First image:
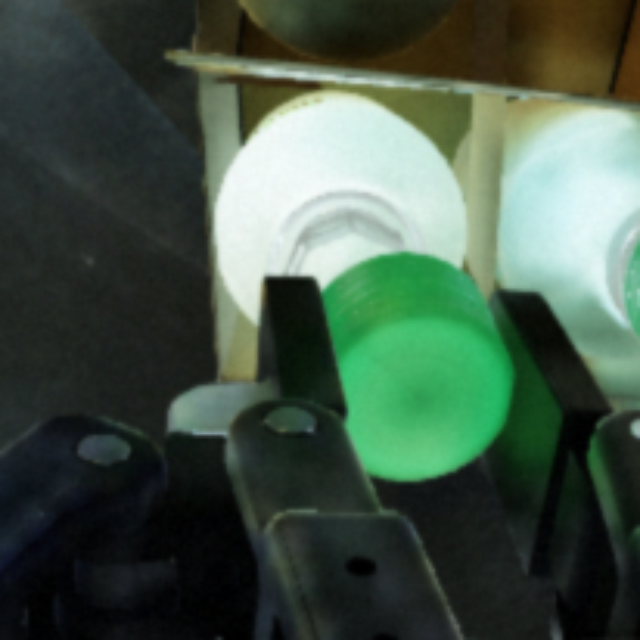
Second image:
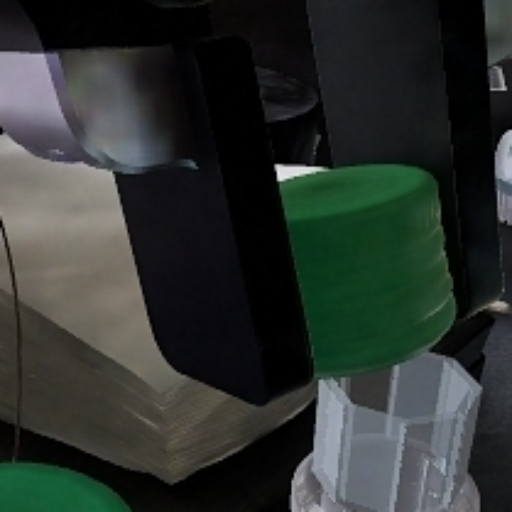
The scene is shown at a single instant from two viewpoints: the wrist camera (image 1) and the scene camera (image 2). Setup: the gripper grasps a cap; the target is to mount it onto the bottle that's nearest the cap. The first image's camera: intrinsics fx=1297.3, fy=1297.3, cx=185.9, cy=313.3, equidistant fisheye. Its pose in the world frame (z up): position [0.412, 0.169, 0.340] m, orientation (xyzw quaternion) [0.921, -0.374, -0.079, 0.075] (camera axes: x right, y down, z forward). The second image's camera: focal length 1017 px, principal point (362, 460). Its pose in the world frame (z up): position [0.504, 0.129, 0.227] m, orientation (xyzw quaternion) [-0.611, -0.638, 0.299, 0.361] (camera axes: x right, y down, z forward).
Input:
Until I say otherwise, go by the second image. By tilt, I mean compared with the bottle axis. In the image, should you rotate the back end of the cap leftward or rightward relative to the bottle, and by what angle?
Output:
Rightward, 15°

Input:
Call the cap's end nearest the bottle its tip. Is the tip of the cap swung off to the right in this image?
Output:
Yes.

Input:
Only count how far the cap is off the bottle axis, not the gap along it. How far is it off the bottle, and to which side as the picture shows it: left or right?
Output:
6.5 mm to the left

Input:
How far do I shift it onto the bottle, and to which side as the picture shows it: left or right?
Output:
6.5 mm to the right

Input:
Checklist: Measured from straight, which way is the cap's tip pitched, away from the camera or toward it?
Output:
The tip is pitched 6° toward the camera.

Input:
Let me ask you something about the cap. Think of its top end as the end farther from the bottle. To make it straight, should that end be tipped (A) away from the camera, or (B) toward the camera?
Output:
B

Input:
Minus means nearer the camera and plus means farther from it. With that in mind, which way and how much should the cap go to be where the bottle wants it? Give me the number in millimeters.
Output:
+1.8 mm

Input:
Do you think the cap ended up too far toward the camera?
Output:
Yes
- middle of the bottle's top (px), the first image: (353, 296)
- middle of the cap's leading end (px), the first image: (395, 333)
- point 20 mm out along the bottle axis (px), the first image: (359, 326)
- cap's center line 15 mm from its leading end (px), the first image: (414, 388)
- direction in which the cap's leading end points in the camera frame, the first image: [-0.01, -0.44, 0.90]
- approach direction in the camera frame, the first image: [0.09, -0.20, 0.98]
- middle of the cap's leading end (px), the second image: (351, 340)
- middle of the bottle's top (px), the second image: (400, 382)
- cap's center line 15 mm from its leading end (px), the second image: (329, 216)
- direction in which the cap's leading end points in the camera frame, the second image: [0.16, 0.87, 0.46]
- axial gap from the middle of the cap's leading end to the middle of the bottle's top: 5.9 mm
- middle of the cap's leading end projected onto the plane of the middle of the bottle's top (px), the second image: (347, 383)
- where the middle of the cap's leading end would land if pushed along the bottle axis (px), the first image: (393, 324)
